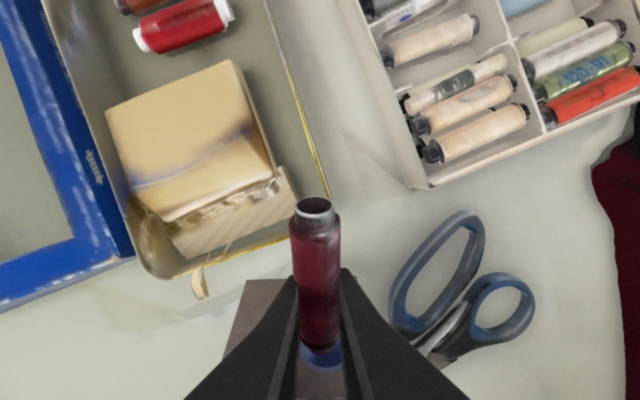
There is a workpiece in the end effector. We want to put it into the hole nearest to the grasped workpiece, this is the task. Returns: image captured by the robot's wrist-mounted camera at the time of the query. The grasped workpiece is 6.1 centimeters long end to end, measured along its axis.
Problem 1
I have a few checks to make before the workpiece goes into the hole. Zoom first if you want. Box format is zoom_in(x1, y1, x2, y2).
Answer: zoom_in(200, 130, 470, 400)
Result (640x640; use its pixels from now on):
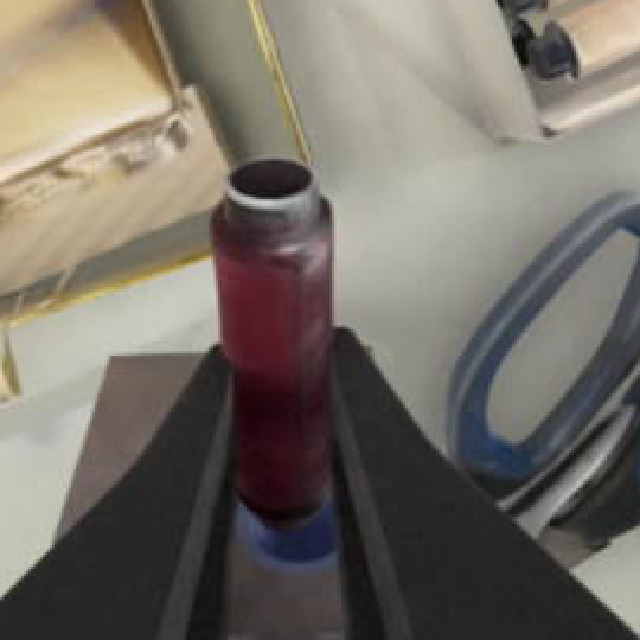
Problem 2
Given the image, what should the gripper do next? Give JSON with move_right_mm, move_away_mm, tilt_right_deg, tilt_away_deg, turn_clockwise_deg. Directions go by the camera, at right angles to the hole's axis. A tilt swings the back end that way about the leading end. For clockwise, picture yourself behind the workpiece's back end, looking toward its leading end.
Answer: {"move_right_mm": 2.2, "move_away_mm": 2.6, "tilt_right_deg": 0, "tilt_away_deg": 4, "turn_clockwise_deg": 0}
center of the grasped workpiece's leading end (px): (285, 500)
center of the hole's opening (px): (299, 517)
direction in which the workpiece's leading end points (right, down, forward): [0.03, 0.88, 0.48]
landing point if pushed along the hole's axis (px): (287, 531)
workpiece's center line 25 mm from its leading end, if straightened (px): (278, 380)
